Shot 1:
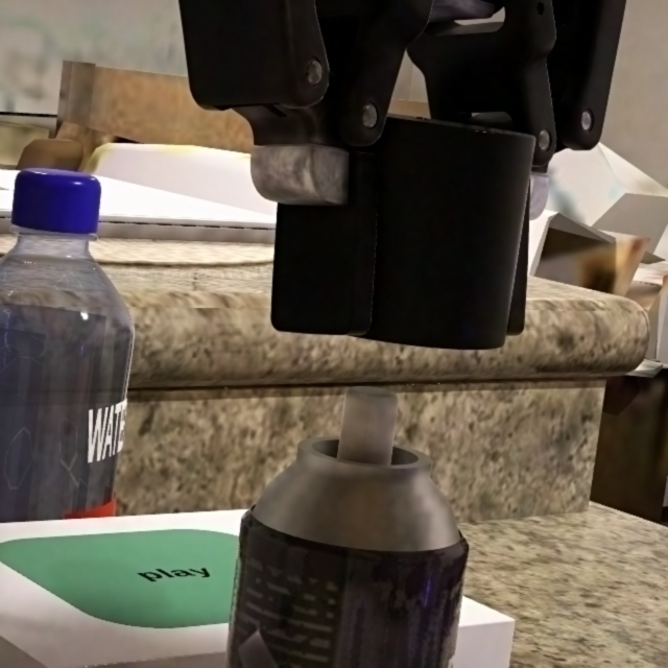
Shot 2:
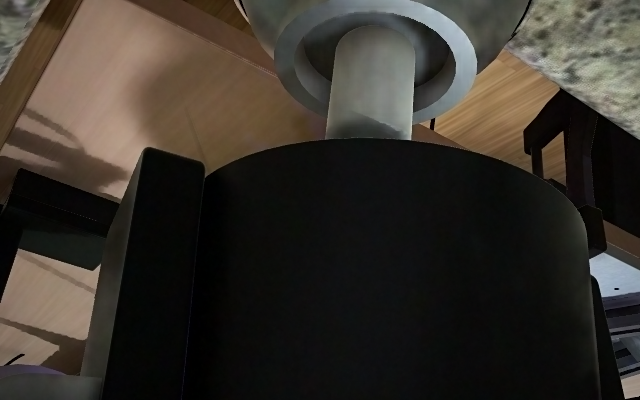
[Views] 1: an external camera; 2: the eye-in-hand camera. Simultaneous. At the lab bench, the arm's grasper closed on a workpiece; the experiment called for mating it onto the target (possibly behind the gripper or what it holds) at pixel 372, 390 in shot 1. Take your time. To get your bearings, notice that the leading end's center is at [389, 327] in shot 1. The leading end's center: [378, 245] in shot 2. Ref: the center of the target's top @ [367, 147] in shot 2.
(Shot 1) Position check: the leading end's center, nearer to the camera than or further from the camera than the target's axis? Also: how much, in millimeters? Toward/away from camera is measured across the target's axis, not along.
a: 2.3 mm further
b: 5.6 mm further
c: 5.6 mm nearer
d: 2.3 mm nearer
a

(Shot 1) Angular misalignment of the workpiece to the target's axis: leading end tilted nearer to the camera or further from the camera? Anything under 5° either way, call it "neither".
neither

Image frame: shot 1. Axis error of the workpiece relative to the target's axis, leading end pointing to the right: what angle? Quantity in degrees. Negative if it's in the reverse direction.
-1.0
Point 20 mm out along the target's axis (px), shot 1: [383, 301]
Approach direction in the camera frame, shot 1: [-0.12, 0.98, 0.14]
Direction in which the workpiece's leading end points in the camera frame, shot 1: [-0.14, 0.98, 0.13]
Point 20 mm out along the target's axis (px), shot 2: [355, 280]
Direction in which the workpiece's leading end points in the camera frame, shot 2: [0.09, -0.87, 0.48]
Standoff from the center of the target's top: 14.1 mm
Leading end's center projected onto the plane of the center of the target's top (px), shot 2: [385, 155]
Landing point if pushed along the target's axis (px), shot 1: [381, 389]
